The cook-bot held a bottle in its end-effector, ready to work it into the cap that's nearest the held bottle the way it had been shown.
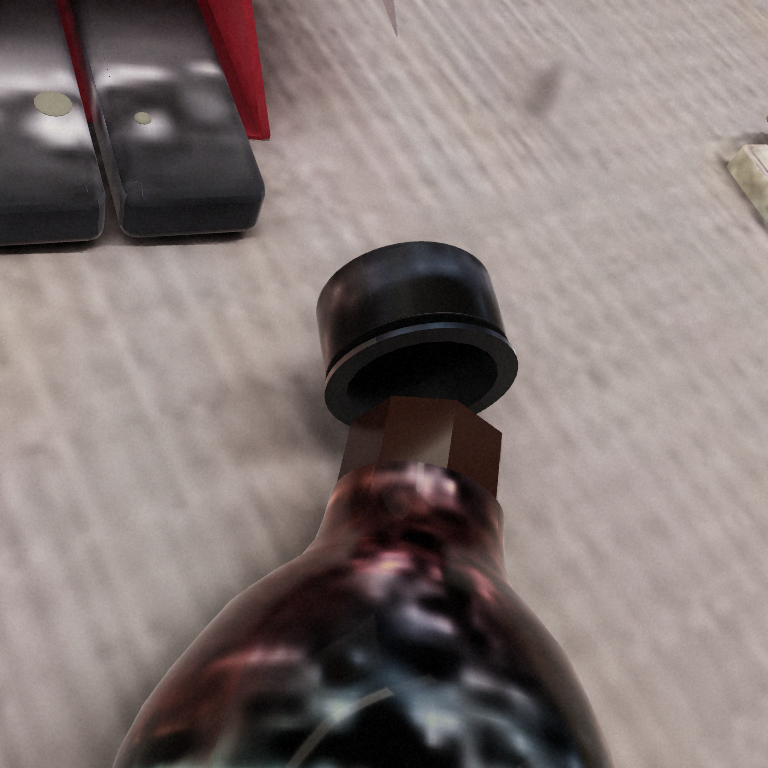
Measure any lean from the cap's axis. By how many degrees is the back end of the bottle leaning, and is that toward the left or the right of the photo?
16°, toward the left.
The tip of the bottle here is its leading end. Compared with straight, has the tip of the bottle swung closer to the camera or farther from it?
farther
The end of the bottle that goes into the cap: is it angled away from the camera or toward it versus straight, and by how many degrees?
Away from the camera, 13°
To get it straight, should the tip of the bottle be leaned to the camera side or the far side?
Lean it 13° to the camera side.
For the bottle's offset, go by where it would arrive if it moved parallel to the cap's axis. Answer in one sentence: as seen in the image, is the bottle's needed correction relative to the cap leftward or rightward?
Its needed correction is rightward.
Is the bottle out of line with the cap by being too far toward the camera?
No
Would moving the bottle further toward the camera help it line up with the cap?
Yes
